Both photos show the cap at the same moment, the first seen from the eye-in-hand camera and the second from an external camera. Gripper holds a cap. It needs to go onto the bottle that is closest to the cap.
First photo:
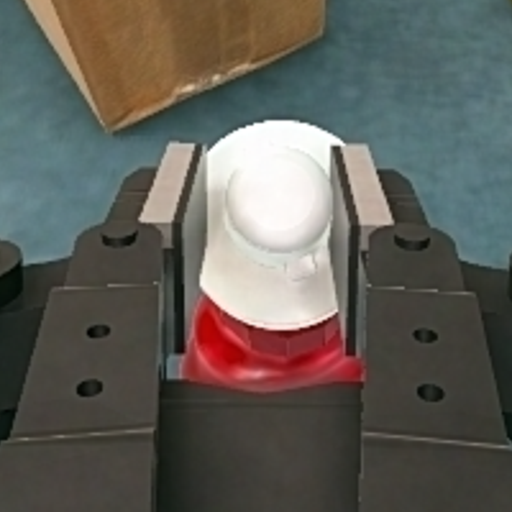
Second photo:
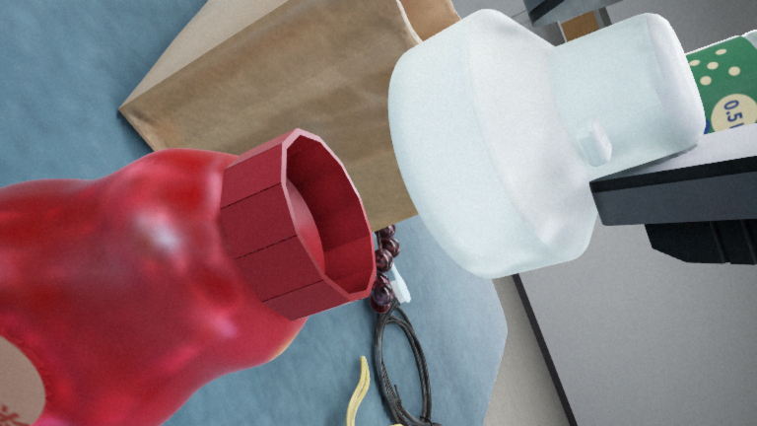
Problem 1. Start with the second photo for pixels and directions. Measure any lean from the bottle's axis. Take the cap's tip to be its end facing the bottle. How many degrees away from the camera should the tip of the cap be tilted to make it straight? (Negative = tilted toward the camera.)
-16°
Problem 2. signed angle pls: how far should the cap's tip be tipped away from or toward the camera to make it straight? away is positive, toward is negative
-16°
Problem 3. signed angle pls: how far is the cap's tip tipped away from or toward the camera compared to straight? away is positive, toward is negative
+16°
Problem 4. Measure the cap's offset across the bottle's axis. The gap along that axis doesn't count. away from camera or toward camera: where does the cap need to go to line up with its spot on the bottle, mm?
away from camera, 4 mm
